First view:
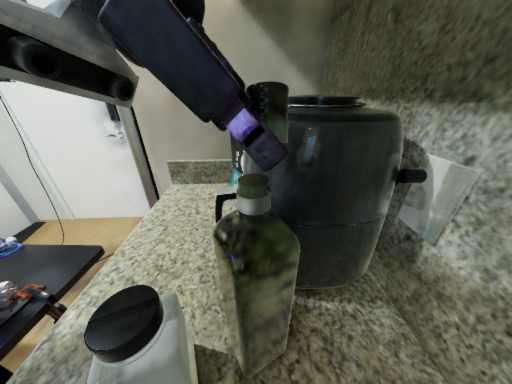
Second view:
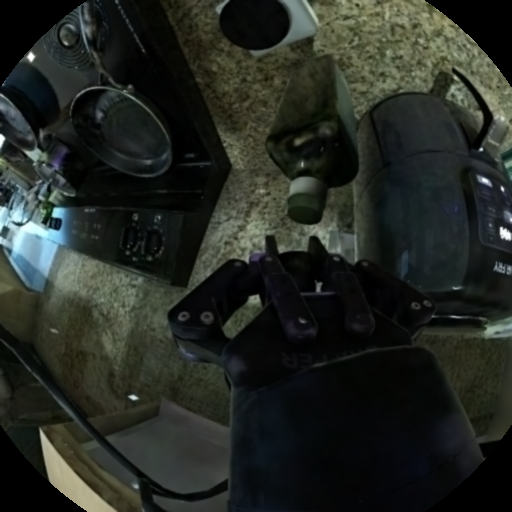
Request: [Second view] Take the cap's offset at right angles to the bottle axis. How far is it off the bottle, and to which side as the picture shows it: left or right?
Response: 2.1 mm to the left

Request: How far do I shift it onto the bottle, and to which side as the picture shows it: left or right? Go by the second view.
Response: 2.1 mm to the right

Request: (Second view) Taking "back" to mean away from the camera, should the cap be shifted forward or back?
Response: forward

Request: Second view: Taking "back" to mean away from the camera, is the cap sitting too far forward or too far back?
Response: too far back

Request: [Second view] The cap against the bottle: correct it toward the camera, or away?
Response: toward the camera

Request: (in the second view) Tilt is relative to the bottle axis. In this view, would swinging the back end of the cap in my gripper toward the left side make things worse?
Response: No
